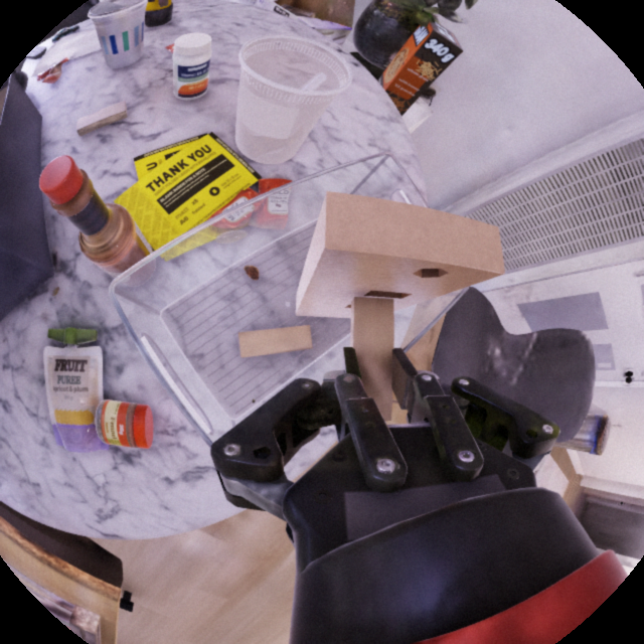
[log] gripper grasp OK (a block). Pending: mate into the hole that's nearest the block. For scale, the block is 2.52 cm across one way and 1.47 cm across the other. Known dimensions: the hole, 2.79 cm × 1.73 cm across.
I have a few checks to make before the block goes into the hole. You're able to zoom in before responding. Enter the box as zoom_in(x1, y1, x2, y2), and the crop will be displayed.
zoom_in(300, 280, 480, 460)
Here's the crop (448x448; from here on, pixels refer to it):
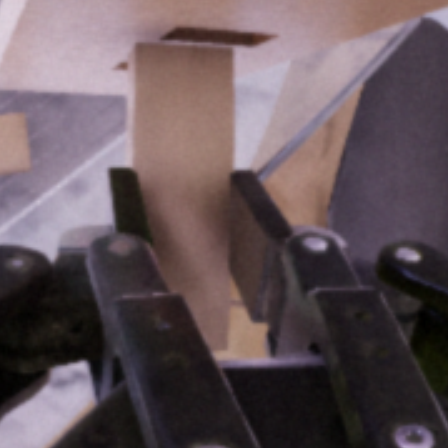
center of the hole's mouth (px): [218, 37]
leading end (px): [179, 50]
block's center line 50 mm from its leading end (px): [176, 247]
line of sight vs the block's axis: 77°
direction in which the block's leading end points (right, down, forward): [0.03, -0.99, 0.14]
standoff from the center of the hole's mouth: 4 mm
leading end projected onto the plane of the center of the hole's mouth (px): [179, 36]

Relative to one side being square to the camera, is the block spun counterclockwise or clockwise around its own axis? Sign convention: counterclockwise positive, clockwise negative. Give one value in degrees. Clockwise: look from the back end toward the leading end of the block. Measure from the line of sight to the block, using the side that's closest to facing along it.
-12

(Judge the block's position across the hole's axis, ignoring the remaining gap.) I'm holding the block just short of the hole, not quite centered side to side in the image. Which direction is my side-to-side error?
Leftward.

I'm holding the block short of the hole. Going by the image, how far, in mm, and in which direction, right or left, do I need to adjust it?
10 mm, right
